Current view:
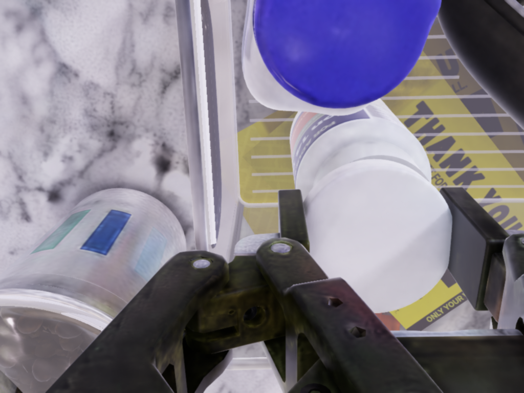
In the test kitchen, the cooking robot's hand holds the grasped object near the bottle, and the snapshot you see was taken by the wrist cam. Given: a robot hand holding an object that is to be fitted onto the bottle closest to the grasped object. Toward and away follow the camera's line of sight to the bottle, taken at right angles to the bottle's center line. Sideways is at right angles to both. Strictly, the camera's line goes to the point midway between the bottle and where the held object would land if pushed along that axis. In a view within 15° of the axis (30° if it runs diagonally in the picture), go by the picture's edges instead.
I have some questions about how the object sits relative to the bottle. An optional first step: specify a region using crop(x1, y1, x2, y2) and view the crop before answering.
crop(170, 80, 470, 380)
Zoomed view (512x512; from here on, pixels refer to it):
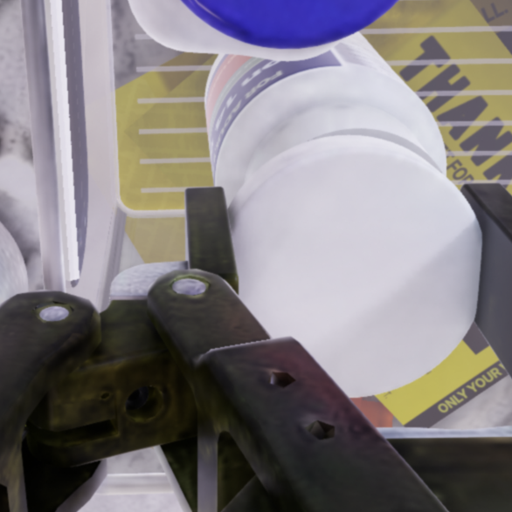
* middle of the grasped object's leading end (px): [341, 258]
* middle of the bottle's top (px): [351, 224]
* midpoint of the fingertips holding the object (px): [336, 229]
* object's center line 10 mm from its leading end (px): [351, 277]
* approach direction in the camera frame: [0.01, -0.40, 0.92]
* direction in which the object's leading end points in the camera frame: [0.02, -0.27, 0.96]
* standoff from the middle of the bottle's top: 16.1 mm
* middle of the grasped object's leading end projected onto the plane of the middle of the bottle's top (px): [327, 221]

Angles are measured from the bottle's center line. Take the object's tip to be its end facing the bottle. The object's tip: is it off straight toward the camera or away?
Away, by 7°.

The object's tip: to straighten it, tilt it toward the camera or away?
Toward, by 7°.

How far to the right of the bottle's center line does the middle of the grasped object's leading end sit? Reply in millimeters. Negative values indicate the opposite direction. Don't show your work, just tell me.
-4.1

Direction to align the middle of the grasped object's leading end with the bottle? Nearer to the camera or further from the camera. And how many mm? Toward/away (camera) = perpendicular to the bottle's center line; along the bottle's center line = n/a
further, 2.6 mm
